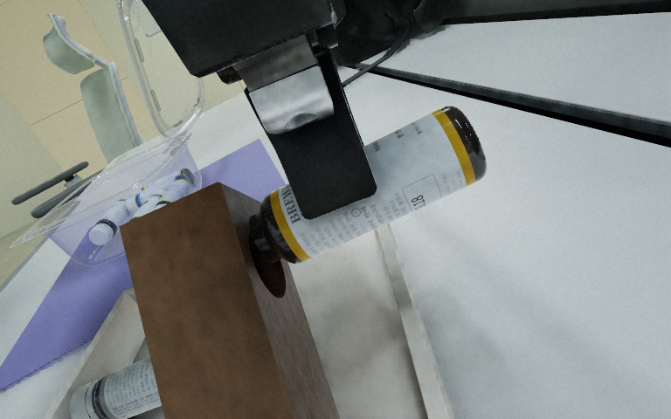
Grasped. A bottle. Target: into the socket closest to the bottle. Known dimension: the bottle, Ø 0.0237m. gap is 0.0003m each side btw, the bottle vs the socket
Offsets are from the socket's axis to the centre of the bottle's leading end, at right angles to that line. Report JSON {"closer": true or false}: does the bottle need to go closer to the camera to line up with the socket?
{"closer": false}

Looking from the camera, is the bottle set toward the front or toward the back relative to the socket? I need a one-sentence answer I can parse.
It is set toward the front.

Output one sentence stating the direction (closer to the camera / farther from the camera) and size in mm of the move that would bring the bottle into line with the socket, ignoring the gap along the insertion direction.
Move it 4 mm farther from the camera.

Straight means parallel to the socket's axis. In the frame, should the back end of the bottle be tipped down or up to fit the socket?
down

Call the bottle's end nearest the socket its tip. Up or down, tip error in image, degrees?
Down 3°

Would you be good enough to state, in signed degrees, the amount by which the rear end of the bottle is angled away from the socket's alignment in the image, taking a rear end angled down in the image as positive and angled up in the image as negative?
-3°

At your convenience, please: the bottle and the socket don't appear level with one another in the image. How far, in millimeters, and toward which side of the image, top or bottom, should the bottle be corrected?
Toward the bottom, 7 mm

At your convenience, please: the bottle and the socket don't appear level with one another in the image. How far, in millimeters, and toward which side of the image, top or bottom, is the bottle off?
Toward the top, 7 mm

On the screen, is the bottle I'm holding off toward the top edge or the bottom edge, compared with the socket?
top
